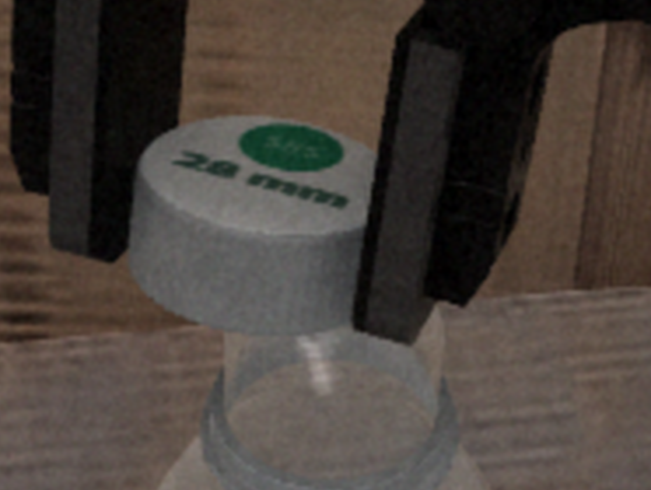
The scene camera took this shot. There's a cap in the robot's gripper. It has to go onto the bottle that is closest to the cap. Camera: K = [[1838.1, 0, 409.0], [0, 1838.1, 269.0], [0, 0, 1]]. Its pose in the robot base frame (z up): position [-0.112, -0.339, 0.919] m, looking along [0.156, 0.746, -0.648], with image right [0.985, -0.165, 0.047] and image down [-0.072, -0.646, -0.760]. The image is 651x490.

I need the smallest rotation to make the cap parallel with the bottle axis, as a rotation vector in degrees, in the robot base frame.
[10, -7, 0]

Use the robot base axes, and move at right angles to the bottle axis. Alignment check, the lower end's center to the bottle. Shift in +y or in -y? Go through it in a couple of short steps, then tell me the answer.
Move right ≈ 9.0 mm, along [0.99, -0.13, 0.00]
Move away from the camera ≈ -5.2 mm, along [0.13, 0.99, 0.00]
y: 9.0 × -0.13 + -5.2 × 0.99 = -6.3 mm
Final answer: -y

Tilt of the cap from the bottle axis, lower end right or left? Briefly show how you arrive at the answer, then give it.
Lower end at (259, 268)
10 mm back along its center line: (267, 193)
If it were straight, that would be at (258, 202)
The difference has a component of 8.3 px right
At about 8.7 px/mm, that's 8.3 / 8.7 = 1.0 mm
Its tail end leans asin(1.0 / 10) = 6° that way, so its lower end points left
Final answer: Left

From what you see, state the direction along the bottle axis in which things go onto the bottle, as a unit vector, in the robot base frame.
[0.00, 0.00, -1.00]

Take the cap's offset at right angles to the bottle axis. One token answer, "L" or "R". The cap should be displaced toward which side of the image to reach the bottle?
R

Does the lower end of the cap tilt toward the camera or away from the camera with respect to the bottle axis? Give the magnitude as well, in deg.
Toward, 11 deg

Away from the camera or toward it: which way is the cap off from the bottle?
away

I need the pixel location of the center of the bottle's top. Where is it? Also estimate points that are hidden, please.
(334, 328)

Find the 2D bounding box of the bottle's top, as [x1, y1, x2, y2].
[225, 257, 445, 405]

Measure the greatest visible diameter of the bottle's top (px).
220 px

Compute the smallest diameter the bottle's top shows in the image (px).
148 px

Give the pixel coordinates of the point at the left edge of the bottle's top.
(223, 327)

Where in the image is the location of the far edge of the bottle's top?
(333, 256)

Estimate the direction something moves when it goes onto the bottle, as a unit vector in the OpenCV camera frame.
[-0.05, 0.76, 0.65]

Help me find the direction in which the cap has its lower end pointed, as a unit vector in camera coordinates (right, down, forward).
[-0.13, 0.86, 0.49]

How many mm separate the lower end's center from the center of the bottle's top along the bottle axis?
4.8 mm

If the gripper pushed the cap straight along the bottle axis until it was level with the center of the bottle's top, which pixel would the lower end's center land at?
(259, 298)
